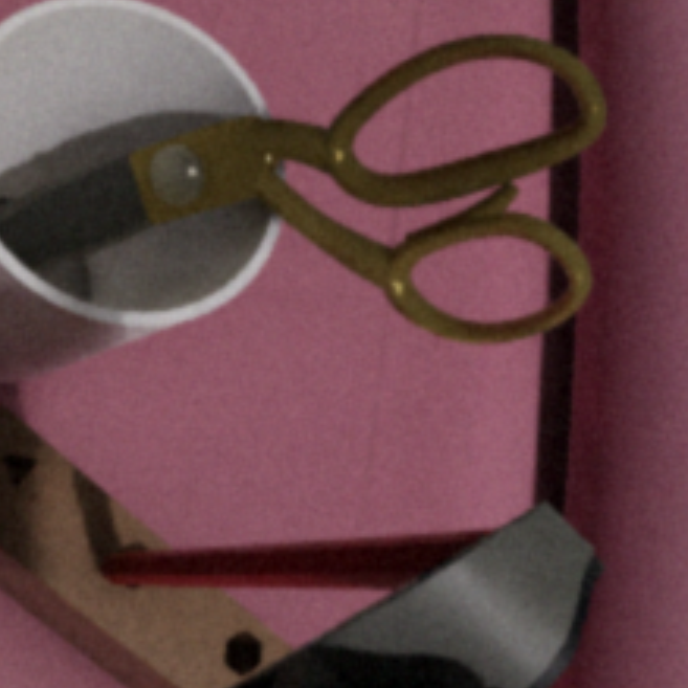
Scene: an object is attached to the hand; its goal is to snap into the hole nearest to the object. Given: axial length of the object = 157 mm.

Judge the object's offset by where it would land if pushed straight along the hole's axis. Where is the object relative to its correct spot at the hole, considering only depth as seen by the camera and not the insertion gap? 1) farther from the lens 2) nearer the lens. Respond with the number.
2
